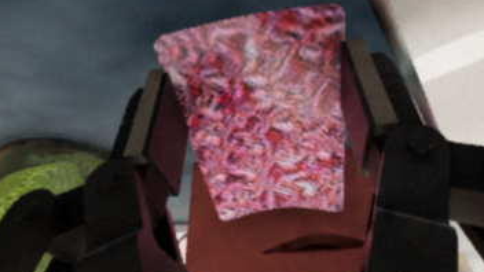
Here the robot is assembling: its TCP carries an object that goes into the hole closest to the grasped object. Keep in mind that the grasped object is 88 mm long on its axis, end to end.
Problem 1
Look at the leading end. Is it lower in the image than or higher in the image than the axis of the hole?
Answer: Higher

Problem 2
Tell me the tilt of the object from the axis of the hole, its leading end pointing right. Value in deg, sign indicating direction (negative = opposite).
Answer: 3

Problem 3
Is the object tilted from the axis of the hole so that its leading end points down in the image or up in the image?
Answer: Down
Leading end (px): [280, 212]
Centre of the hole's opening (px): [318, 241]
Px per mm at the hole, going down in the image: 2.0
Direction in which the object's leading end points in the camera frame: [0.17, 0.77, 0.61]
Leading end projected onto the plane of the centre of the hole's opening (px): [284, 228]
